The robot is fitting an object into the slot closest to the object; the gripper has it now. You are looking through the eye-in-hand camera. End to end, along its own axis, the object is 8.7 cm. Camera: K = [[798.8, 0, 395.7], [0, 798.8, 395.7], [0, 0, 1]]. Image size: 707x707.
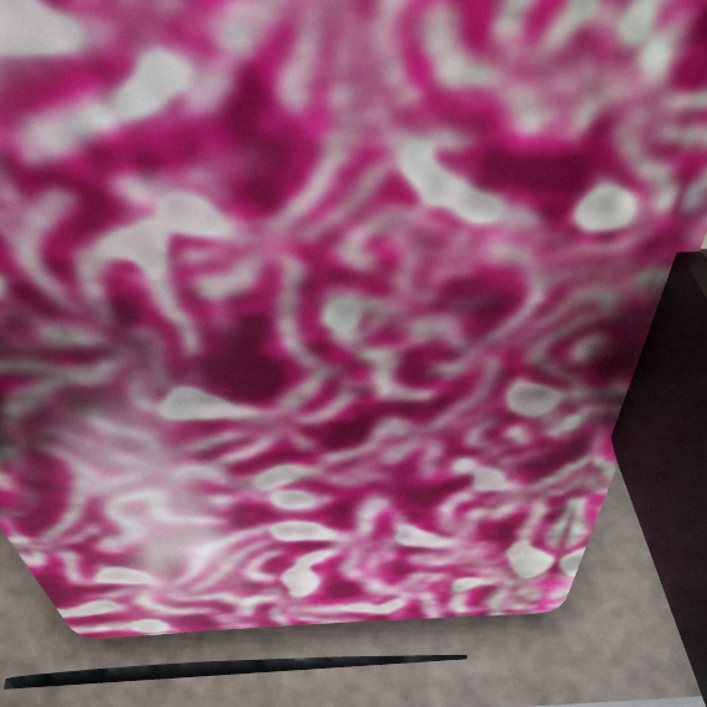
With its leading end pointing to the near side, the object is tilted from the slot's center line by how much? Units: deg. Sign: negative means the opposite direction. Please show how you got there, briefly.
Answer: Leading end at (324, 623)
50 mm back along its center line: (293, 325)
If it were straight, that would be at (308, 346)
The difference has a component of 23.5 px to the far side
At about 9.93 px/mm, that's 23.5 / 9.93 = 2.4 mm
Its tail end leans asin(2.4 / 50) = 3° that way, so its leading end points to the near side
Answer: 3
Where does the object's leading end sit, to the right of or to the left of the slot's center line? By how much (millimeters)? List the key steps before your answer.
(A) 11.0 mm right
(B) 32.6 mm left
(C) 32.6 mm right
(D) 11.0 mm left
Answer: Leading end at (324, 623), slot at (241, 666)
Gap along the axis ≈ 10.4 mm
Pushed straight in, it lands at (326, 655)
Its miss has a component of 85.3 px right
Scale that way ≈ 7.78 px/mm
Offset = 85.3 / 7.78 = 11.0 mm
Answer: A
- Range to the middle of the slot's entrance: 11.2 cm
